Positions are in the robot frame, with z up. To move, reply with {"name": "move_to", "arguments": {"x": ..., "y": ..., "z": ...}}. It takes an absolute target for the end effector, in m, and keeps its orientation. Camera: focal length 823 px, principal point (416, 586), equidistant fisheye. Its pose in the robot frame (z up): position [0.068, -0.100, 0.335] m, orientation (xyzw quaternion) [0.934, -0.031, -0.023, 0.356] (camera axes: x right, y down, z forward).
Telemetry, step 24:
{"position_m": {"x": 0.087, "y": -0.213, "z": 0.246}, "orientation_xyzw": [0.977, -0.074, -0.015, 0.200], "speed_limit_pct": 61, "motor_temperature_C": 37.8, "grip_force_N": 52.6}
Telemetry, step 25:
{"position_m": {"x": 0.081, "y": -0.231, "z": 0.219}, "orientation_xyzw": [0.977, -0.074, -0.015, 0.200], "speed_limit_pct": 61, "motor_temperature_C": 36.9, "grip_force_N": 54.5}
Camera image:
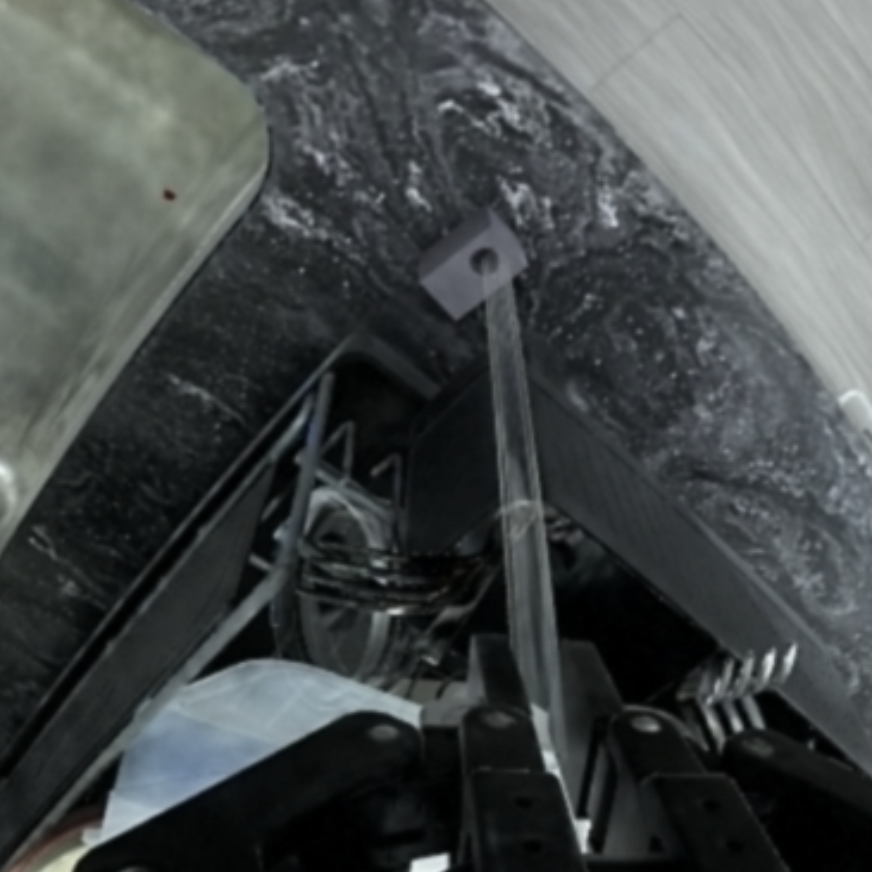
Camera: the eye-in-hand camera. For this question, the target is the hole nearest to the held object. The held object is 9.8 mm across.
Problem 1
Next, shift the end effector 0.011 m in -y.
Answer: {"name": "move_to", "arguments": {"x": 0.081, "y": -0.242, "z": 0.219}}
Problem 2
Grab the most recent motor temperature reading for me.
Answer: 36.9 C
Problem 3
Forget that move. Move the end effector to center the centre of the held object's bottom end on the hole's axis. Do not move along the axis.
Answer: {"name": "move_to", "arguments": {"x": 0.077, "y": -0.232, "z": 0.219}}
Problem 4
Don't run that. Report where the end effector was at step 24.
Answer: {"x": 0.087, "y": -0.213, "z": 0.246}
